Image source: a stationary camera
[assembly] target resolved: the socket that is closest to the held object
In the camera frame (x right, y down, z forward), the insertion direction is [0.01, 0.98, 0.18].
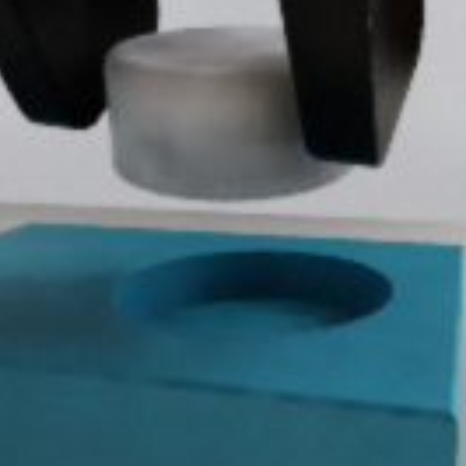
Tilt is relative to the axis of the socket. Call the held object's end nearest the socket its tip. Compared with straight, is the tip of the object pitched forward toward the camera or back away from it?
The tip is pitched back away from the camera.
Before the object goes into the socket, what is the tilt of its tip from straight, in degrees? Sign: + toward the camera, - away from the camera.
-14°
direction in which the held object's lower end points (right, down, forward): [0.01, 0.91, 0.41]
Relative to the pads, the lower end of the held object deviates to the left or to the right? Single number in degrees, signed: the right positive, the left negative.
0
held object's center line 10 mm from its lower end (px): x=232, y=66
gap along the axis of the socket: 15.9 mm
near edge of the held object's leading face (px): x=235, y=202
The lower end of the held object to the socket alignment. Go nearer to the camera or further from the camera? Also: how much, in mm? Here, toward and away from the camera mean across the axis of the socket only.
0.1 mm nearer
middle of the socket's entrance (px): x=253, y=284
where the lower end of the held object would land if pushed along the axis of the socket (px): x=238, y=284
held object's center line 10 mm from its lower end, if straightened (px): x=233, y=64
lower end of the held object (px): x=235, y=152
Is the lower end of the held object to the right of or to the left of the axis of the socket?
left
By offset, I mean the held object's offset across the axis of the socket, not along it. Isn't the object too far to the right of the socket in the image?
No
